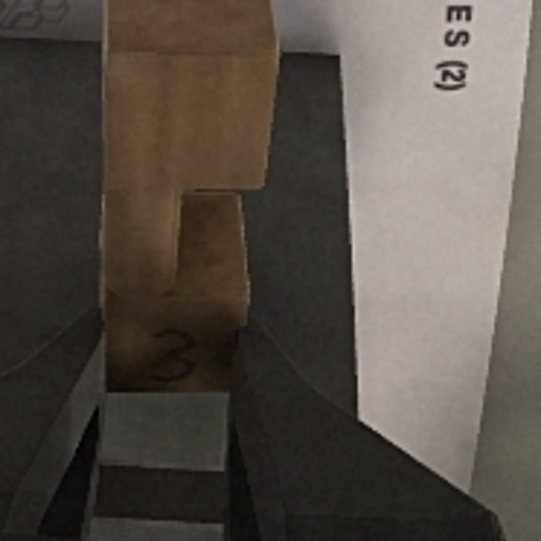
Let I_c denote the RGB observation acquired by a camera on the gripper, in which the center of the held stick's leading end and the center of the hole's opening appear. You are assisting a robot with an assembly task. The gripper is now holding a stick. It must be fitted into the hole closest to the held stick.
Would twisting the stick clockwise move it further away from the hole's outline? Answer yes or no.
No

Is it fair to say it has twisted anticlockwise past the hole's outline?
Yes

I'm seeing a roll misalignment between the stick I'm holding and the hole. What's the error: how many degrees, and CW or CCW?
4.9° CCW

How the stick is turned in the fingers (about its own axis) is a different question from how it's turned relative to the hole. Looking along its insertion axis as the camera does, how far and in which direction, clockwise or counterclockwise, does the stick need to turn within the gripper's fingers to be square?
It needs to turn 5.7° clockwise in the fingers.
